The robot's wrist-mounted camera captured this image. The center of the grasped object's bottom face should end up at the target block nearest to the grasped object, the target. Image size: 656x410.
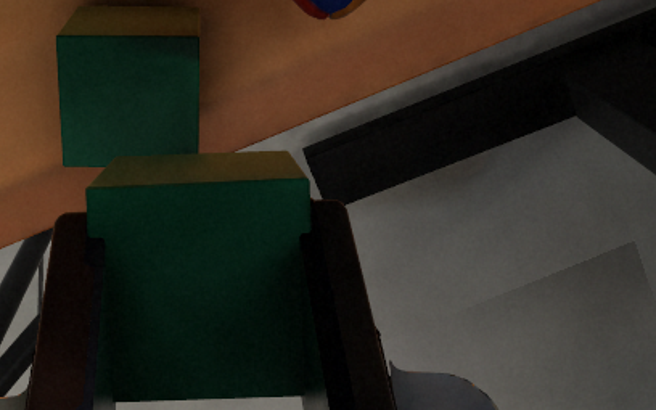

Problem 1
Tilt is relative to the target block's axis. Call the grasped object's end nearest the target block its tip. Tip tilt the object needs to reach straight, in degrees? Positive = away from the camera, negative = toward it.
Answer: -15.4°

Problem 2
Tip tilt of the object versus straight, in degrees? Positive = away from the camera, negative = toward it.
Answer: +15.4°

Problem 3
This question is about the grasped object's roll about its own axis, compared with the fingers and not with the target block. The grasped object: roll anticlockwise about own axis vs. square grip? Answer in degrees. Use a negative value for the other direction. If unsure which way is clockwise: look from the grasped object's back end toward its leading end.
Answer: -0.1

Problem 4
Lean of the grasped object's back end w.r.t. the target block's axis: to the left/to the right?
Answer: Left

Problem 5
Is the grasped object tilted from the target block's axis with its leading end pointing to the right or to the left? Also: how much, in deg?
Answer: 2.9° right

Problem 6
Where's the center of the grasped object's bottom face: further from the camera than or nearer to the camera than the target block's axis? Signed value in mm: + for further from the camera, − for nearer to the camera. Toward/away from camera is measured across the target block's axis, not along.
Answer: 9

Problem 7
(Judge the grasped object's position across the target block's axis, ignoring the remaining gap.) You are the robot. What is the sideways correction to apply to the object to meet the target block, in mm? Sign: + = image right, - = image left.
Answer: -17 mm

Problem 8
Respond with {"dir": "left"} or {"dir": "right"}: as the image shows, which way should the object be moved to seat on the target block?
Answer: {"dir": "left"}

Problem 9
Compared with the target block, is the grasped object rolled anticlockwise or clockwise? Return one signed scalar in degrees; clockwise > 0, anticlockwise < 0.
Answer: -2.7

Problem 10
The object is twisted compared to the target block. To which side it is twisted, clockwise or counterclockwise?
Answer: Counterclockwise
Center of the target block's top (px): (129, 104)
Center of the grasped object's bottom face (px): (205, 238)
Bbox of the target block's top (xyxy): [54, 34, 200, 169]
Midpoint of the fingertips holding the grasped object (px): (201, 252)
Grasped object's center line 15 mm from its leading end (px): (203, 262)
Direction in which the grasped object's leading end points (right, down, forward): [0.00, -0.07, 1.00]
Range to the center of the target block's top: 16.0 cm

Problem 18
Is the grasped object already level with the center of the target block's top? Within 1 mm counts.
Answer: No
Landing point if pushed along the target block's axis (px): (204, 154)
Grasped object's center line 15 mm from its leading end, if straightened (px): (205, 288)
